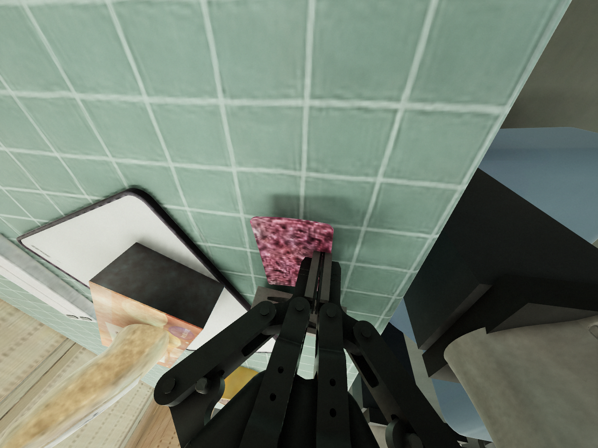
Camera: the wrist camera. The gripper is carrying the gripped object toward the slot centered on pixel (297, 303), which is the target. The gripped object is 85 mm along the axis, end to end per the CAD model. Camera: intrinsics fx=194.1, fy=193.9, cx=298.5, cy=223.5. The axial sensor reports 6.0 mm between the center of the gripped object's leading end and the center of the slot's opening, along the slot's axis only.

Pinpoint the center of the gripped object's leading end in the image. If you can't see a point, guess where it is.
(297, 287)

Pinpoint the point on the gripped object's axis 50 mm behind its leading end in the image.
(293, 254)

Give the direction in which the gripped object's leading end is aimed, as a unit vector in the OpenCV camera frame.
[0.04, 0.73, 0.69]

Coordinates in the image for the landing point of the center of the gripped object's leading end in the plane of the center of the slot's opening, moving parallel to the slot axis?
(296, 289)

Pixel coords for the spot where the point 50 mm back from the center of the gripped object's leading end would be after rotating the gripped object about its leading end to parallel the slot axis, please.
(304, 270)

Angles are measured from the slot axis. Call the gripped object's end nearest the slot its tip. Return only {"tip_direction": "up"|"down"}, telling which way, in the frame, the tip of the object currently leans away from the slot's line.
{"tip_direction": "down"}

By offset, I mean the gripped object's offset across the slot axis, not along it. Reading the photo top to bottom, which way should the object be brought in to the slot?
Toward the bottom

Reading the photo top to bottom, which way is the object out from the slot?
Toward the top

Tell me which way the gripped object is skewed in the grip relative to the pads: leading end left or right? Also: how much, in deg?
right, 4 deg

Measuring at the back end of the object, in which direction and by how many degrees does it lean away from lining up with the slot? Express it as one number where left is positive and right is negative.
+9°
